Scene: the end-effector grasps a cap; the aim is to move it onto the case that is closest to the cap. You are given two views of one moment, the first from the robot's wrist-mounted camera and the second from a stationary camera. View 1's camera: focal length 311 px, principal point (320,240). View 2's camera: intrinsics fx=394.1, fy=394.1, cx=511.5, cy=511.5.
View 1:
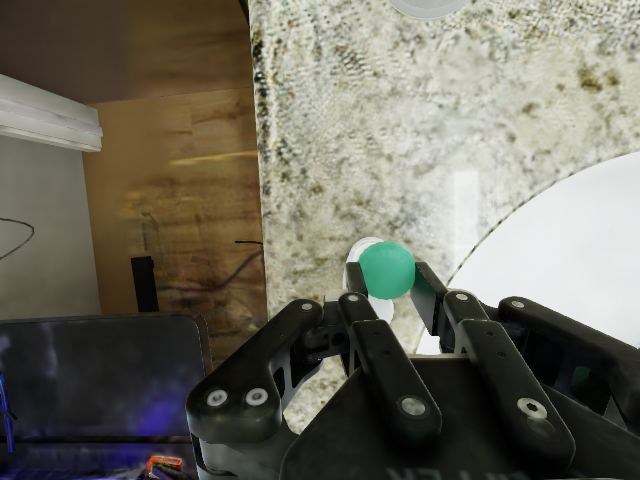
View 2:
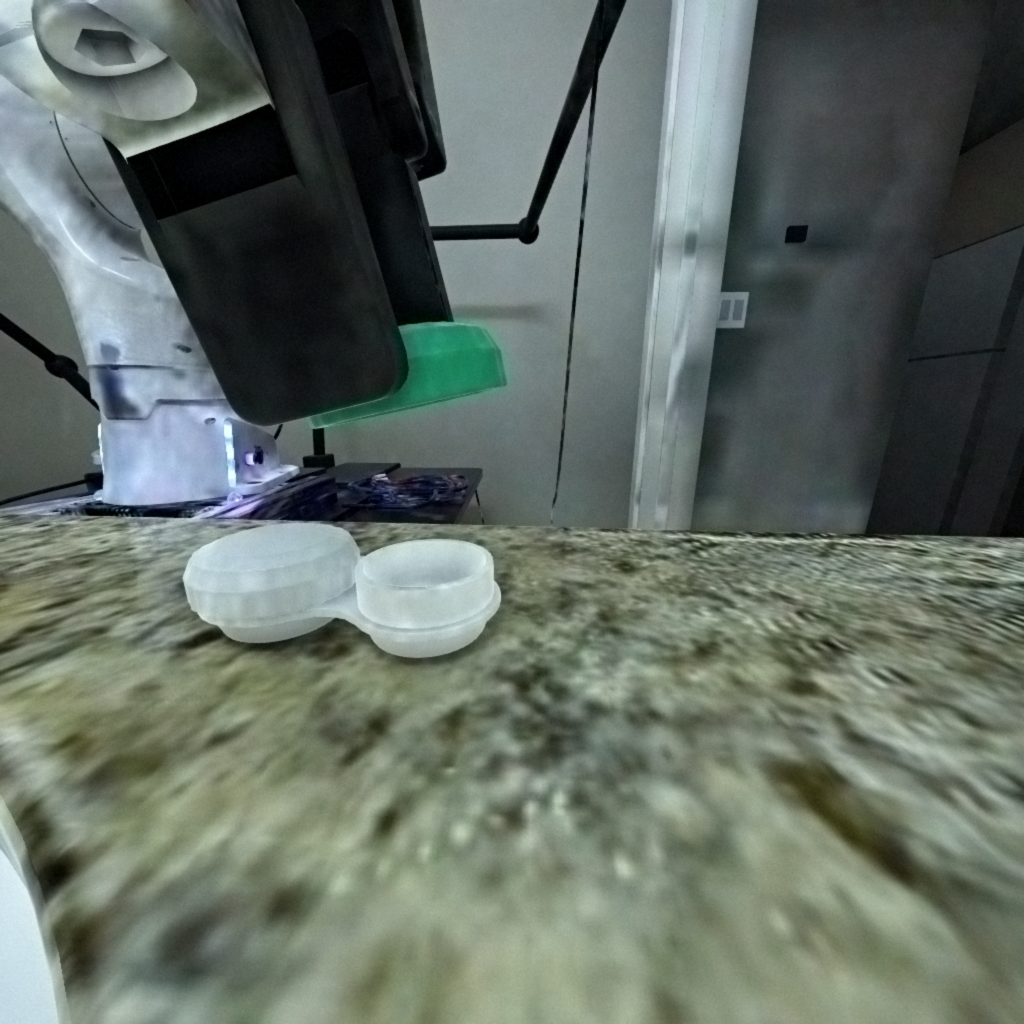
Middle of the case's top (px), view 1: (371,261)
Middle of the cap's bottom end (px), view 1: (385,268)
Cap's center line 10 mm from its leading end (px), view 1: (387,276)
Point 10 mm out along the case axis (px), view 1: (372,264)
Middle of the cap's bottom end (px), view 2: (414,407)
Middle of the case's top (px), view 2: (426,560)
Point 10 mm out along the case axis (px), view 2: (423,512)
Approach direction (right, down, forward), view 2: [-0.01, 0.97, 0.26]
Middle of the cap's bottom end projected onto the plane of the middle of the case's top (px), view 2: (423,573)
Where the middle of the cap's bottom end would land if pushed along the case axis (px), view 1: (381,259)

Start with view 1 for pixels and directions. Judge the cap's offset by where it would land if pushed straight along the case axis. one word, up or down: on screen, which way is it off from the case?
up

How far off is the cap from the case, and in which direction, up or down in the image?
1.6 mm up

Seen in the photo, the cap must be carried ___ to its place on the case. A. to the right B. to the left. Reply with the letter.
B

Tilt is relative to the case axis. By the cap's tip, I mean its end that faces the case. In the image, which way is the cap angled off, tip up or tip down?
Tip up

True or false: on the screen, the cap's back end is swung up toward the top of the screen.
False

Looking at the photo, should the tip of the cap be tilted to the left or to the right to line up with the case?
To the right.
